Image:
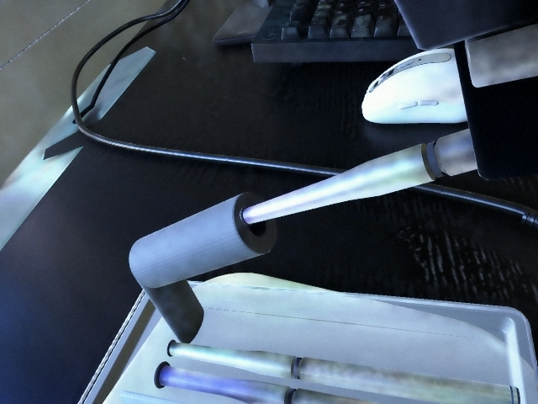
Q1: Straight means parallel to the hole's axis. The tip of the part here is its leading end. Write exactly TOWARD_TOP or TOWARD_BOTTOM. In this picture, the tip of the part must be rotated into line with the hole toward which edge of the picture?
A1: TOWARD_BOTTOM

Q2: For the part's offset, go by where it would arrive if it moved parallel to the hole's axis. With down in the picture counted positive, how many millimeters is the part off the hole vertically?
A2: -3.1 mm

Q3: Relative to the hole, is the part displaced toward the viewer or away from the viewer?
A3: Toward the viewer
